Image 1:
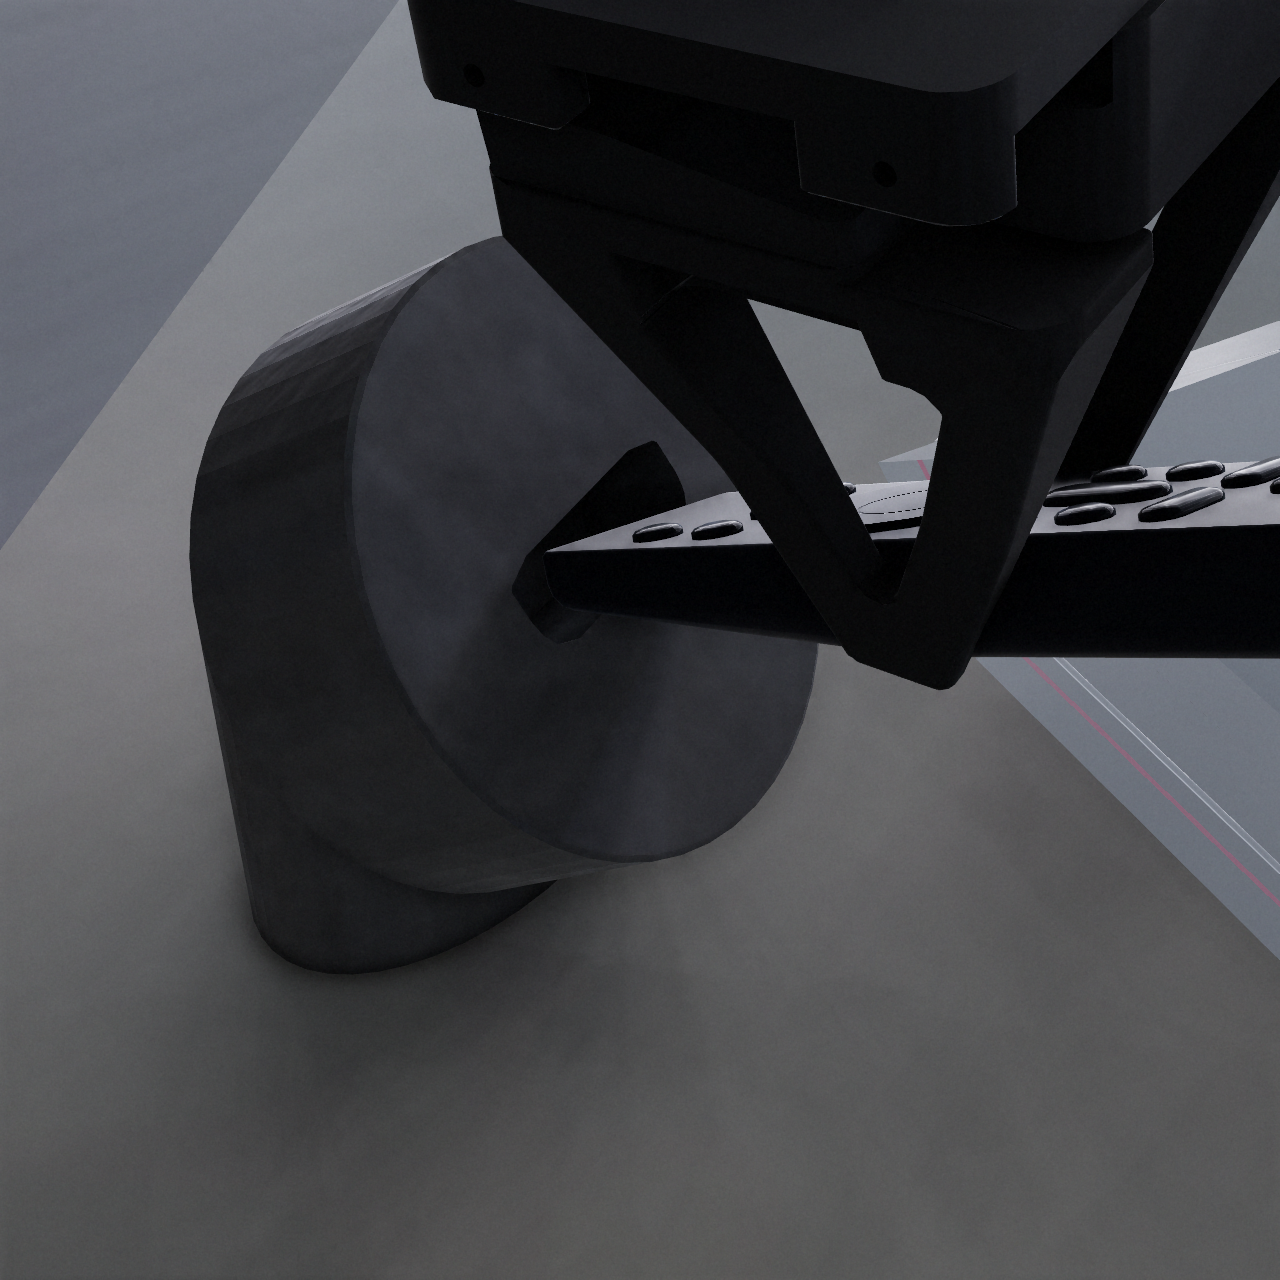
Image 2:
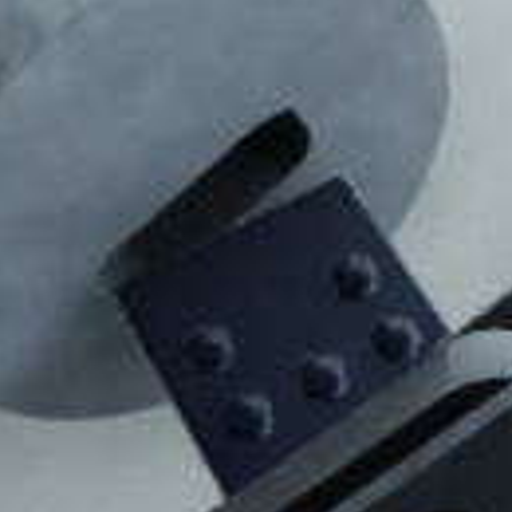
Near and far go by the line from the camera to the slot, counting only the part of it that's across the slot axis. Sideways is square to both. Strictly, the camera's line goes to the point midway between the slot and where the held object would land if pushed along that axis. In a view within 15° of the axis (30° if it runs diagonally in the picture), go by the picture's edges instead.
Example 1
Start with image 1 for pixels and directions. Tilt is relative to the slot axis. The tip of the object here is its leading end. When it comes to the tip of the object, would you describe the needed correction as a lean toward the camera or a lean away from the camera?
Toward

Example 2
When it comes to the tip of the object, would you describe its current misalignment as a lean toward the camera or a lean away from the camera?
Away

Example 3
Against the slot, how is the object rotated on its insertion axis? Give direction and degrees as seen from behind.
Clockwise 20.7°

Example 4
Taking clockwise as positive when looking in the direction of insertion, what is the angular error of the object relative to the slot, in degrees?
20.7°

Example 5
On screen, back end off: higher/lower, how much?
Lower, 11.4°

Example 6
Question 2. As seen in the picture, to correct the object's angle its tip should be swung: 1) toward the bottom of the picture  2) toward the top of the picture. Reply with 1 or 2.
1

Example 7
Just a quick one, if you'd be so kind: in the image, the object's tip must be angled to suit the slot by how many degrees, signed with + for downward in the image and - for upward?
+11.4°

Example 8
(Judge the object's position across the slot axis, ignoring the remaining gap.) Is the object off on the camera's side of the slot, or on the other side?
the other side

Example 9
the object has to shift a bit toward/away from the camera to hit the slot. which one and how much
toward, 1.2 mm

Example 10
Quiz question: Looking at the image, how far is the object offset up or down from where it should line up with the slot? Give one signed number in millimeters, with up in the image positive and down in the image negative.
-2.9 mm

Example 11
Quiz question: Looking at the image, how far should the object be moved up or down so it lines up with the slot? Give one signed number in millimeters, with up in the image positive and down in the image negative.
+2.9 mm

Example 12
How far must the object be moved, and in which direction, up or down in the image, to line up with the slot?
2.9 mm up
